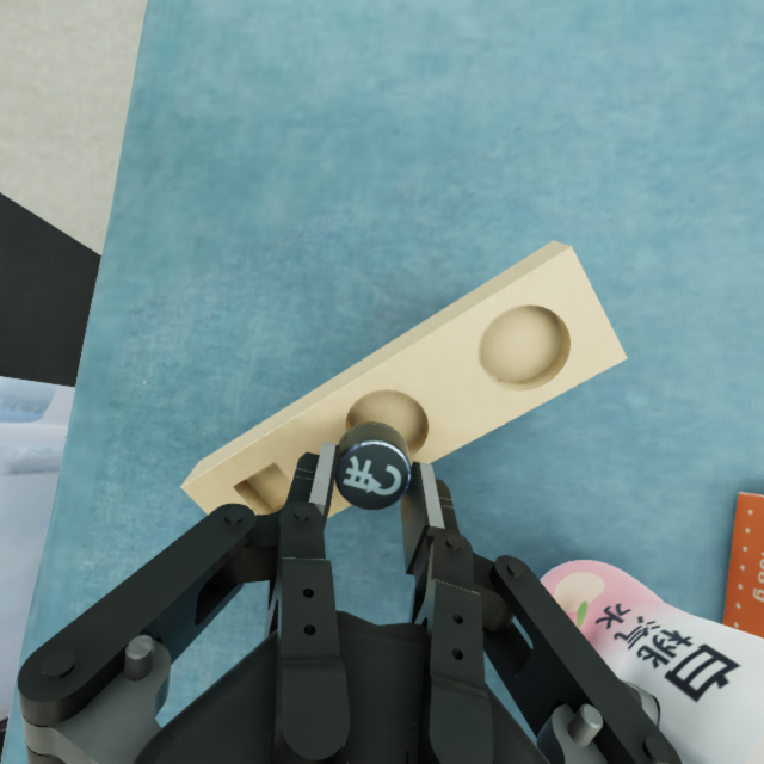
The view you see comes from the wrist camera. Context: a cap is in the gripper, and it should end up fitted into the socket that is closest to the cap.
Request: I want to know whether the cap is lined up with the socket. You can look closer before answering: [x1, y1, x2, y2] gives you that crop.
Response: [310, 350, 480, 520]
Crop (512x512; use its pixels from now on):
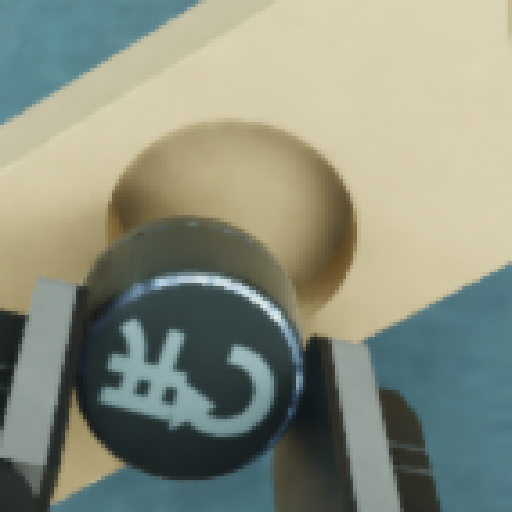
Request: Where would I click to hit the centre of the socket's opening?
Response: (231, 233)
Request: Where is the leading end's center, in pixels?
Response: (185, 319)
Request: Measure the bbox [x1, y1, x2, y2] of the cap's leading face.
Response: [74, 215, 296, 420]
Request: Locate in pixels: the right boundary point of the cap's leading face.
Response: (296, 326)
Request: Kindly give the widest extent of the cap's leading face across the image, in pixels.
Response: 224 px
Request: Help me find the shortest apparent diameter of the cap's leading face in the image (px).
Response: 205 px
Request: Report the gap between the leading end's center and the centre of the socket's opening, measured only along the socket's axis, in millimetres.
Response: 14 mm
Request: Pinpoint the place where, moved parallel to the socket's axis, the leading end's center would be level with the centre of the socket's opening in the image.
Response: (192, 268)
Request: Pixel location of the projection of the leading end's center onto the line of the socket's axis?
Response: (227, 283)
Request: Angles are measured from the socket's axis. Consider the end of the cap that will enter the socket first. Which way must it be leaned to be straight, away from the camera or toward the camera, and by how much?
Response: Toward the camera, 8.9°
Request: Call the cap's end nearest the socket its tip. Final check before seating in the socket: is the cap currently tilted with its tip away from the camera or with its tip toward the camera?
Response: It is tilted with its tip 8.9° away from the camera.
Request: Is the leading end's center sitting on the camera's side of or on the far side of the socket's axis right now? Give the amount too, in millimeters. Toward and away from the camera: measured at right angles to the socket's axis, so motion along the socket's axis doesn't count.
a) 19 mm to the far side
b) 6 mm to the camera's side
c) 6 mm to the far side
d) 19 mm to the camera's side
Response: c
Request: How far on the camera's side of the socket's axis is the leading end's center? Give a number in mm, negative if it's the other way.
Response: -6
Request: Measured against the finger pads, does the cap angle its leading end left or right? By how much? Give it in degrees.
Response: 0.0 degrees
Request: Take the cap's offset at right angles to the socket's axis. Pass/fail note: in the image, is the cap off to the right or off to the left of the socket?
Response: Off to the left
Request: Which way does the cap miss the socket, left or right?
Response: left
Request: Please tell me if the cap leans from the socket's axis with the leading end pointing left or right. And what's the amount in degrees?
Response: Left, 4.9 degrees
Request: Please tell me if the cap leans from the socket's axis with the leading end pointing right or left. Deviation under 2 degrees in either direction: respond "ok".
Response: Left
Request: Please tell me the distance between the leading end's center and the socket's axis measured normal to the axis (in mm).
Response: 8 mm
